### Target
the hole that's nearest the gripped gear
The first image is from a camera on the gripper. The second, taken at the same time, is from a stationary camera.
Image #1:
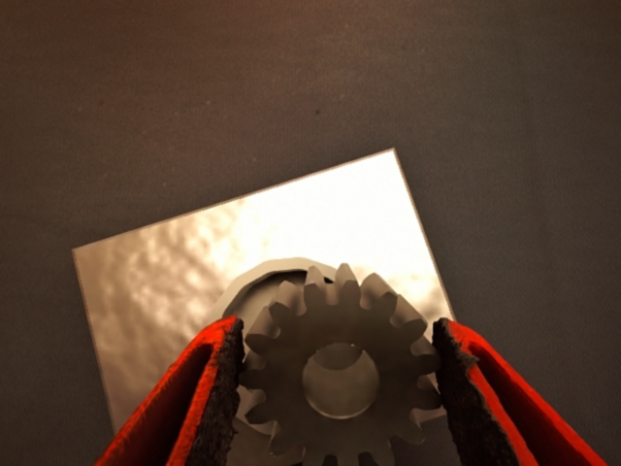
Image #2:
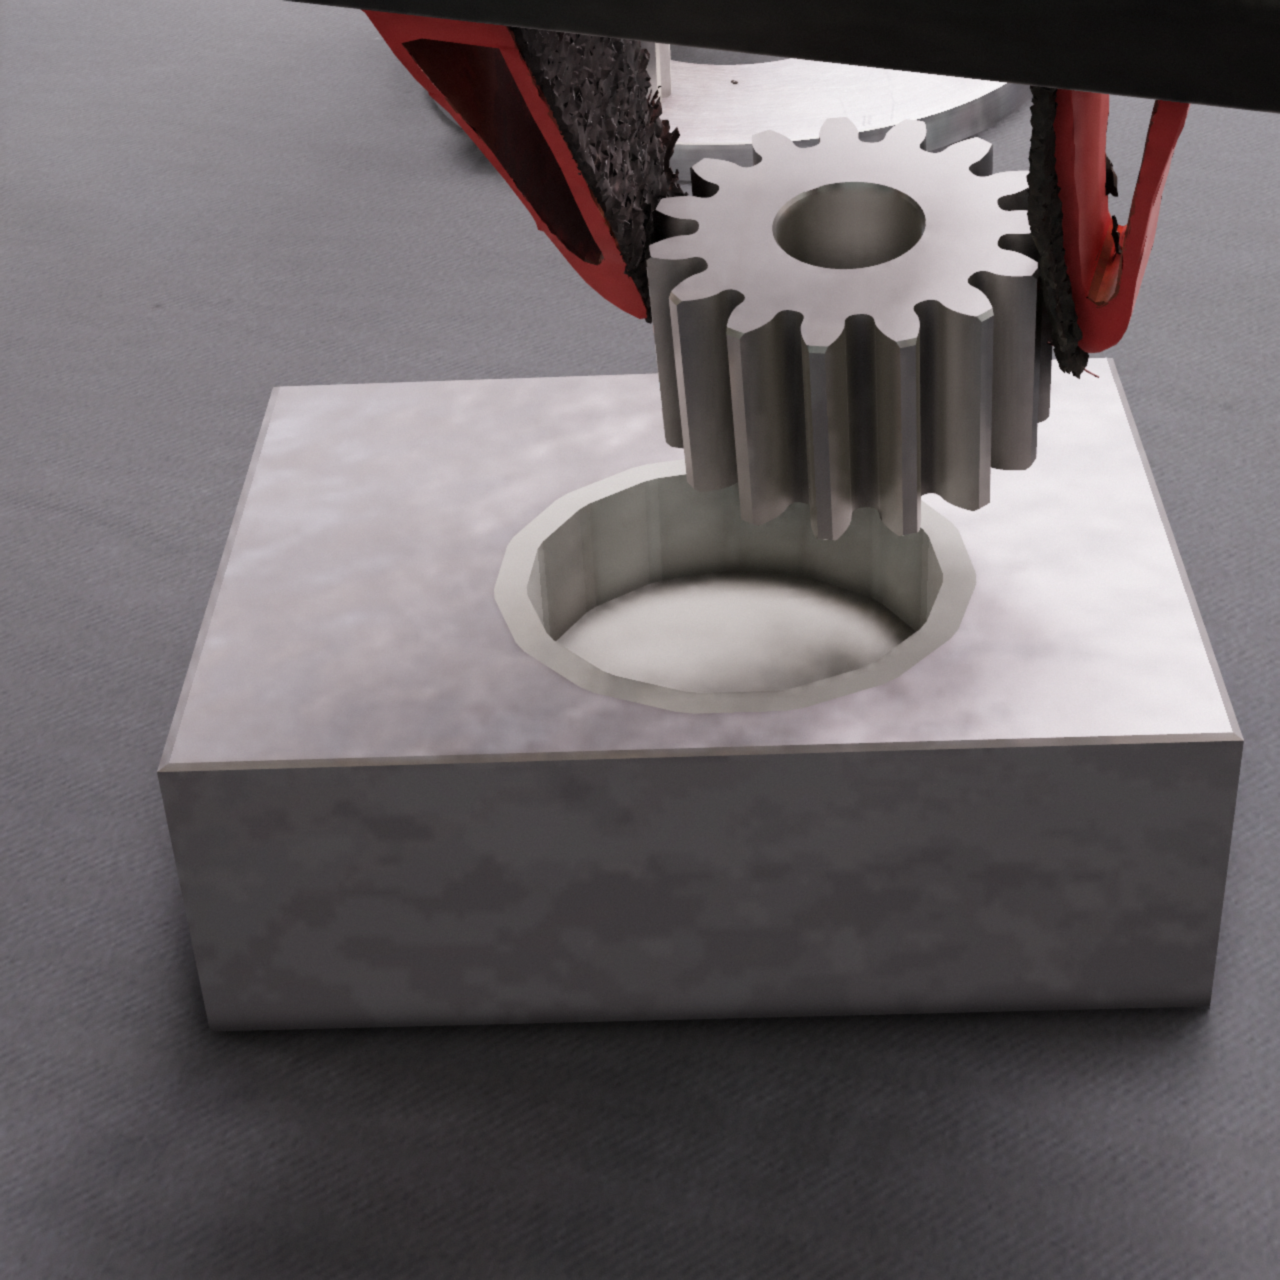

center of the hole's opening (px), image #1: (291, 344)
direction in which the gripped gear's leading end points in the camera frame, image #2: [0.09, 0.72, 0.69]
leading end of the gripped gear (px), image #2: (855, 415)
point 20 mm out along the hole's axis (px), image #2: (729, 421)
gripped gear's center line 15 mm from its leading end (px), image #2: (851, 305)
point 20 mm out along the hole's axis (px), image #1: (285, 355)

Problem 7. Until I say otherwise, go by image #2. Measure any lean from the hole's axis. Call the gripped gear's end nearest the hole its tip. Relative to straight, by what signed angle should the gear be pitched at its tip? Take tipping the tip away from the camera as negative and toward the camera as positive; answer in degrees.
+10°

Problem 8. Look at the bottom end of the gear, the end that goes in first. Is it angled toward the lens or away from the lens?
away
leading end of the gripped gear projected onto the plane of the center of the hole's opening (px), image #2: (853, 570)
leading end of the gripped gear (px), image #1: (335, 341)
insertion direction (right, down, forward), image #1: [0.03, 0.13, 0.99]
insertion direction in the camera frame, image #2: [0.04, 0.83, 0.56]
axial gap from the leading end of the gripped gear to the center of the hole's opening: 20.5 mm
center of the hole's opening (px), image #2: (733, 572)
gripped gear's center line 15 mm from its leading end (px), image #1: (338, 362)

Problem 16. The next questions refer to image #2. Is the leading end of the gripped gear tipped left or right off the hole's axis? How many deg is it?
2° right

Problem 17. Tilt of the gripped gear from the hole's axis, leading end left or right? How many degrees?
2° right
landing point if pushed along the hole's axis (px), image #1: (333, 332)
